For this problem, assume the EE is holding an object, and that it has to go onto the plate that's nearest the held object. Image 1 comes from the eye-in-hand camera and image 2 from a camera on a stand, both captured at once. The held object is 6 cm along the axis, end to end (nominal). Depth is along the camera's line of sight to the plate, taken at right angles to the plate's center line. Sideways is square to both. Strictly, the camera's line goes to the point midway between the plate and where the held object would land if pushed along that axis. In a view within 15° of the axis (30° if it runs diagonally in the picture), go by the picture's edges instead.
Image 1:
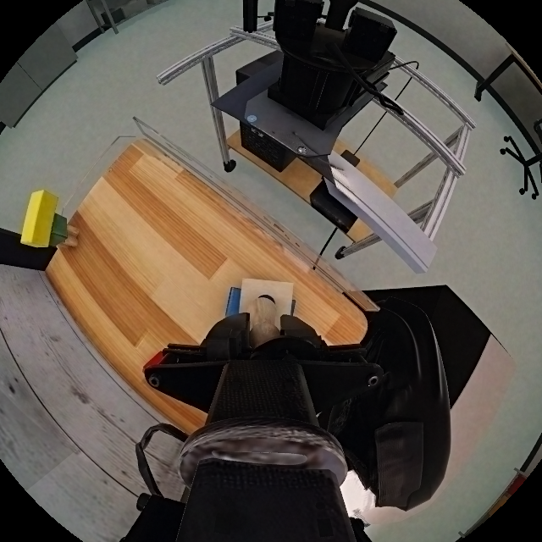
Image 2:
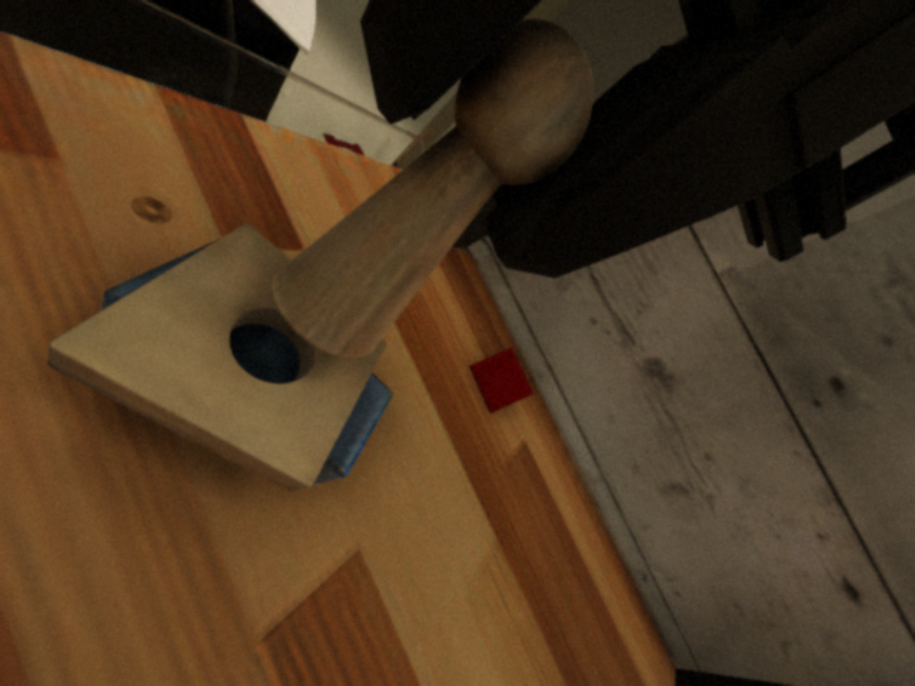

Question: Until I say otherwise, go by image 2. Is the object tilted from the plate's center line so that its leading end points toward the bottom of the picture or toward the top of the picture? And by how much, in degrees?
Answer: Down, 4 degrees

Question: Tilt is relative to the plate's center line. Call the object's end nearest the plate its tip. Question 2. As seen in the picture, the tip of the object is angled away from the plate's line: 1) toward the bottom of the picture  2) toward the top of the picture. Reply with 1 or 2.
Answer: 1

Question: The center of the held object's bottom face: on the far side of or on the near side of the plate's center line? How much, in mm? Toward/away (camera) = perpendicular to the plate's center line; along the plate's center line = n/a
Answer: Far side, 5 mm

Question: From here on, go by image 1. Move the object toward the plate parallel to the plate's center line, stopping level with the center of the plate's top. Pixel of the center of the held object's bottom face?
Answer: (261,310)

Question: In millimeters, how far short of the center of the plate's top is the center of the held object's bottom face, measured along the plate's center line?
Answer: 13 mm

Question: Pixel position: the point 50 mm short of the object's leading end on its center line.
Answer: (264,338)

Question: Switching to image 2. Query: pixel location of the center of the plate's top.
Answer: (276,343)

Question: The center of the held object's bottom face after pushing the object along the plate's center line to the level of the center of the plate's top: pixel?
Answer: (300,336)

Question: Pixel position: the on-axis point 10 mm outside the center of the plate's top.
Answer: (297,323)

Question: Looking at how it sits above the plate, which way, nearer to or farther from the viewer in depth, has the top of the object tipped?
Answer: Away from the viewer

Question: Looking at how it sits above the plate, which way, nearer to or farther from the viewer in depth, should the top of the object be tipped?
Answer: Toward the viewer

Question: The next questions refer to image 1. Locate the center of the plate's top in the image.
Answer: (265,304)

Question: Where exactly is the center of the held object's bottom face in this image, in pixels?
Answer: (261,311)

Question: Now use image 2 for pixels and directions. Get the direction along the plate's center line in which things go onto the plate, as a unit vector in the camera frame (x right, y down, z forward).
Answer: [-0.73, 0.39, 0.56]

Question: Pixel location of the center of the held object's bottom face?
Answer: (328,312)

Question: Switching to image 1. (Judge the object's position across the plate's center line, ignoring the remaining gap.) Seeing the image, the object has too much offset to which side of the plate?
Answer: The left

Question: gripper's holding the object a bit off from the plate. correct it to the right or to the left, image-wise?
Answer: to the right

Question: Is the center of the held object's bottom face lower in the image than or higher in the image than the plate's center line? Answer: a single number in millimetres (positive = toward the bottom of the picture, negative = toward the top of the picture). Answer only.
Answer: 5
